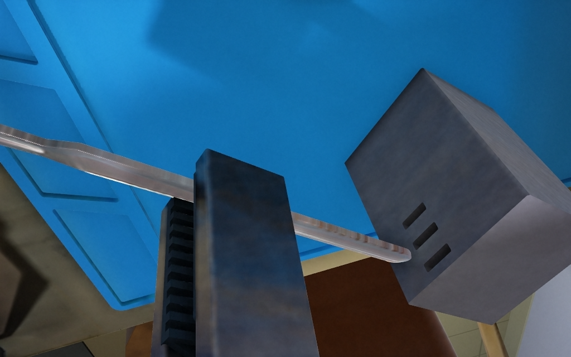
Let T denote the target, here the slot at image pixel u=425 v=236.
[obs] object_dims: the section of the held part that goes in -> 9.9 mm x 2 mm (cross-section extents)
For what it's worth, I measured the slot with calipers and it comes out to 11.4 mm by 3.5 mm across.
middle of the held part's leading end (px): [406, 258]
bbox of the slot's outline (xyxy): [412, 221, 438, 250]
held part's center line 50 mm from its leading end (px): [285, 221]
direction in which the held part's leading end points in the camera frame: [0.82, 0.30, 0.48]

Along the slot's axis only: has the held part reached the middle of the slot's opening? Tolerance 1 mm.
no
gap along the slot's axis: 3.0 mm
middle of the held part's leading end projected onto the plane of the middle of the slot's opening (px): [412, 260]

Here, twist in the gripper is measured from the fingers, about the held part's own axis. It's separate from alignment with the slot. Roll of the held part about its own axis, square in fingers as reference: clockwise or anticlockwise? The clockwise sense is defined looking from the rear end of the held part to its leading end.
clockwise

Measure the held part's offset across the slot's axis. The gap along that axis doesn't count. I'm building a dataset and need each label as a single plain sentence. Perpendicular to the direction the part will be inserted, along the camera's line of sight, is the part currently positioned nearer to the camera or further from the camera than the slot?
It is positioned further from the camera.

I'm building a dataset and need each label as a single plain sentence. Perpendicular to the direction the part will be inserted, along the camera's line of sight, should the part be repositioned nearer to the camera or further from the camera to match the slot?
It should be repositioned nearer to the camera.

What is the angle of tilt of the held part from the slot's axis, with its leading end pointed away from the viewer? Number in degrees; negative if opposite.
+1

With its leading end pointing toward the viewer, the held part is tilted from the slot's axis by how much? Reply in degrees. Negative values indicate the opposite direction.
-1

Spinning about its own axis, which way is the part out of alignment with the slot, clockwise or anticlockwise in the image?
It's out clockwise.

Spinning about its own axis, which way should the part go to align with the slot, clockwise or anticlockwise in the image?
It should go anticlockwise.

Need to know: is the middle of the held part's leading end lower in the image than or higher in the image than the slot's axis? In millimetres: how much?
lower, 9.2 mm

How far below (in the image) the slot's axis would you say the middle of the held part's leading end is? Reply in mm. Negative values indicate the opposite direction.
+9.2
